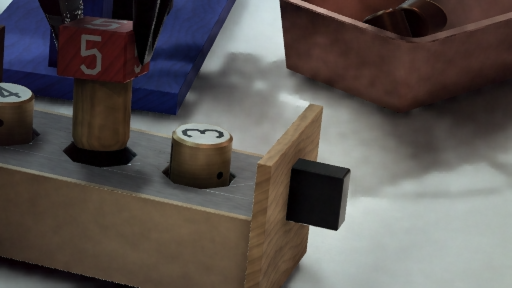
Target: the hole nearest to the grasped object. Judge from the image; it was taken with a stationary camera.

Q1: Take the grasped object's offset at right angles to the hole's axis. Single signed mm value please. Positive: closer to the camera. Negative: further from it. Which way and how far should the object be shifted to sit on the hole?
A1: -3
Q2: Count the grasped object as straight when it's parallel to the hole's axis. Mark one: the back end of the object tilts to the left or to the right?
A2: left
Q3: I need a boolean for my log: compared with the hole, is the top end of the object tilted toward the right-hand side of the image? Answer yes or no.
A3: no
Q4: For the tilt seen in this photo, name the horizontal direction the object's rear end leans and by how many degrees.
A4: Left, 2°
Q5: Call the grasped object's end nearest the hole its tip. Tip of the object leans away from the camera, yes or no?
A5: No
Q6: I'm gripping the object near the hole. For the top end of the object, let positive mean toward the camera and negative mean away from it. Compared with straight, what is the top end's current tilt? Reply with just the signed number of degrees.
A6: -10
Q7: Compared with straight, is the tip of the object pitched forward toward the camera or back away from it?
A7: The tip is pitched forward toward the camera.
